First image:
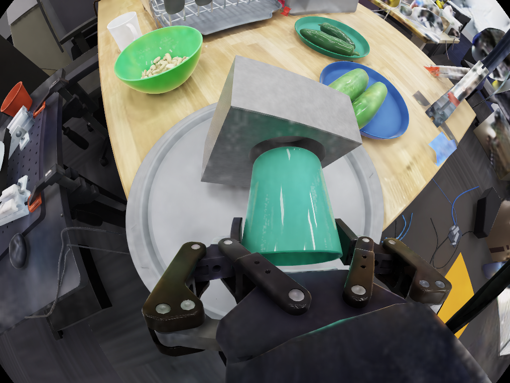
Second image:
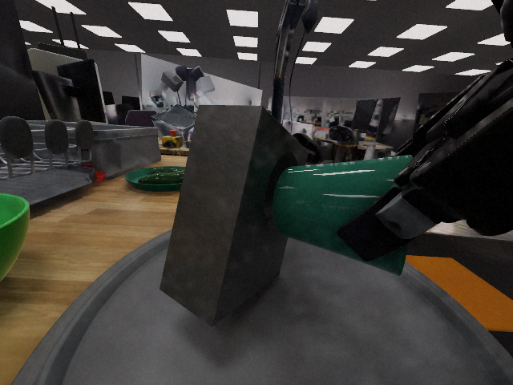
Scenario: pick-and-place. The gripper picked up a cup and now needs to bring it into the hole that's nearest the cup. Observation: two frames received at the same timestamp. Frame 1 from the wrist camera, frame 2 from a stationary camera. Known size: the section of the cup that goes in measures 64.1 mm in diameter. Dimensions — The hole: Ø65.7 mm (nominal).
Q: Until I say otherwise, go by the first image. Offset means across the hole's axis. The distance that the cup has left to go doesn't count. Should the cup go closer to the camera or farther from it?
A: Closer
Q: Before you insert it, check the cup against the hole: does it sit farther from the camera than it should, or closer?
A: Farther
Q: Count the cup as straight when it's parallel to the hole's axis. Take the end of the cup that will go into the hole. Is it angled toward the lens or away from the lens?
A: Away from the lens
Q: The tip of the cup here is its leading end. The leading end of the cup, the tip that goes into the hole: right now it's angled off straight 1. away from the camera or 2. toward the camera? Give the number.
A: 1
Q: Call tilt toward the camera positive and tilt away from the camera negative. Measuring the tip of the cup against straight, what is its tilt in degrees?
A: -8°
